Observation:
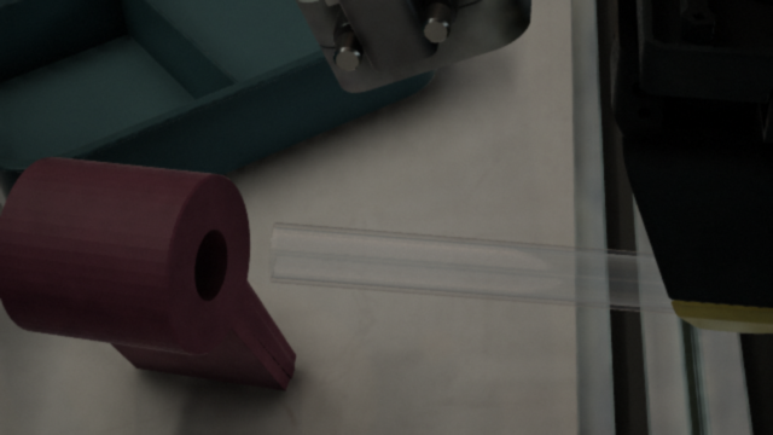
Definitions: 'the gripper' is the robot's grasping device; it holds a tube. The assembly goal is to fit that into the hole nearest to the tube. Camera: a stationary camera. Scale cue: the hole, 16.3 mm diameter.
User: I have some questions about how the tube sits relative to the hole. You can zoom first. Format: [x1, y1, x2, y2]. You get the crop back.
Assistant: [60, 55, 440, 435]
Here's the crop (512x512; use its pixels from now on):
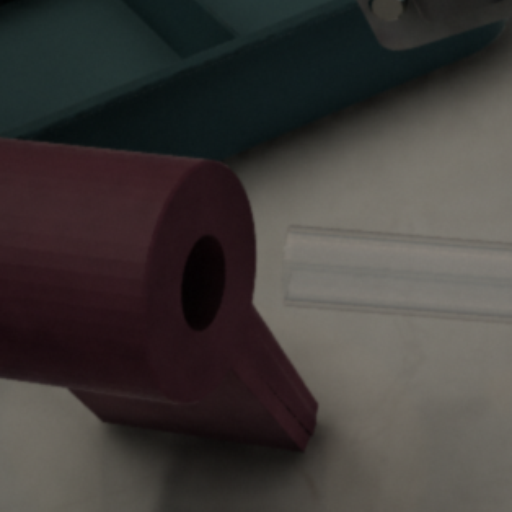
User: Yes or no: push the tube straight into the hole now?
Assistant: No. Swing the tube's rear end 2 deg toward the bottom of the picture and 17 deg to the near side, pivoting on its leading end. Shift the tube 5 mm toward the bottom of the picture and 6 mm to the near side. Then guide it straight in.
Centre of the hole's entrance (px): (203, 283)
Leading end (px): (286, 265)
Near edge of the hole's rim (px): (182, 280)
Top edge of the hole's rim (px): (210, 234)
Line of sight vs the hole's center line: 64 deg
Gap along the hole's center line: 12 mm
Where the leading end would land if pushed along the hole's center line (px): (222, 257)
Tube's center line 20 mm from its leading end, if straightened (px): (396, 278)
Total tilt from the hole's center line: 17 deg
